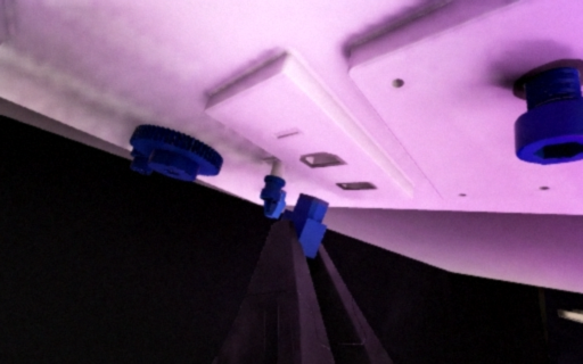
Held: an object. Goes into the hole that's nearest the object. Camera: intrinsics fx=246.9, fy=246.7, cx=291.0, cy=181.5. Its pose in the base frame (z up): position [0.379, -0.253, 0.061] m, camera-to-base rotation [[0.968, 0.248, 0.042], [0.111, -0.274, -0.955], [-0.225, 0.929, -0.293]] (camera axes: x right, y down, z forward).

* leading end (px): [313, 197]
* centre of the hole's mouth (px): [320, 160]
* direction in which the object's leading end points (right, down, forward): [0.39, -0.92, 0.11]
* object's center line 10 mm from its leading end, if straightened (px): [309, 217]
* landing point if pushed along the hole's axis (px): [320, 161]

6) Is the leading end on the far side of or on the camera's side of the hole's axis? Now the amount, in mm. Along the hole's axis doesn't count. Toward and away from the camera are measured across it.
1.8 mm to the far side

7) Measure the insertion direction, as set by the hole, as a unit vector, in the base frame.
[0.00, 0.00, -1.00]

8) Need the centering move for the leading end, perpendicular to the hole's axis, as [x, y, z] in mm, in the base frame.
[-0.5, 1.7, 0.0]

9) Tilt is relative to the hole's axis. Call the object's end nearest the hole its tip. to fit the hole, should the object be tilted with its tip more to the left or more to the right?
left

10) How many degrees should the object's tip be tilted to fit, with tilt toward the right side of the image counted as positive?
-10°

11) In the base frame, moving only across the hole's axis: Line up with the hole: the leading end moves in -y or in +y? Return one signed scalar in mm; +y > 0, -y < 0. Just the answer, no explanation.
1.7

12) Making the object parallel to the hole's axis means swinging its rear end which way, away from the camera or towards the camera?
towards

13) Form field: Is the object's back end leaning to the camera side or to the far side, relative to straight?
The back end leans 9° to the far side.

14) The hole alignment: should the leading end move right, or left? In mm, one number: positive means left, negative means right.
0.3
